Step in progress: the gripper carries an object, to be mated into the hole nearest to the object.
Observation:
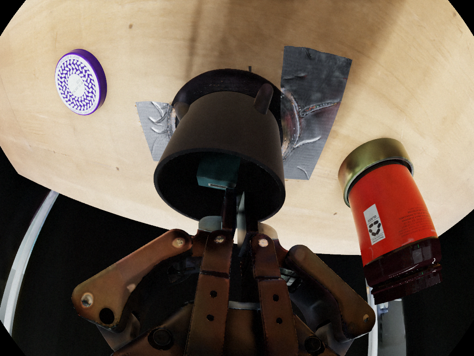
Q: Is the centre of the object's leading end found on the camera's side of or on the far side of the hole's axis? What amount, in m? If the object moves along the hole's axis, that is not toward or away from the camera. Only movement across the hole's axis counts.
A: Can't tell exactly from this view: probably between 0.0020 m to the camera's side and 0.0100 m to the far side. I'd look again from closer, or from another side.
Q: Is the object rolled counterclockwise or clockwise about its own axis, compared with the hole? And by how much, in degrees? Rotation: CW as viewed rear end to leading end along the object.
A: Unclear from this view: somewhere between 30° clockwise and 9° counterclockwise. I'd look again from closer, or from another side.
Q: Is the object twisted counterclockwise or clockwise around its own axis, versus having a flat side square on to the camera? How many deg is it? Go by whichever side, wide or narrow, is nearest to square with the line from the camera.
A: Hard to tell from this view: somewhere between 38° clockwise and 1° counterclockwise. I'd look again from closer, or from another side.
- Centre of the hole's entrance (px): (218, 186)
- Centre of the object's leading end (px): (236, 191)
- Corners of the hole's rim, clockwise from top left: (210, 183), (226, 186), (225, 188), (210, 185)
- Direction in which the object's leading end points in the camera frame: [0.13, -0.94, 0.32]
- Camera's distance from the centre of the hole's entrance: 13.6 cm
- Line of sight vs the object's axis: 75°
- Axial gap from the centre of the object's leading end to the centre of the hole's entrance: 0.0014 m
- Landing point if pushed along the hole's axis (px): (237, 189)
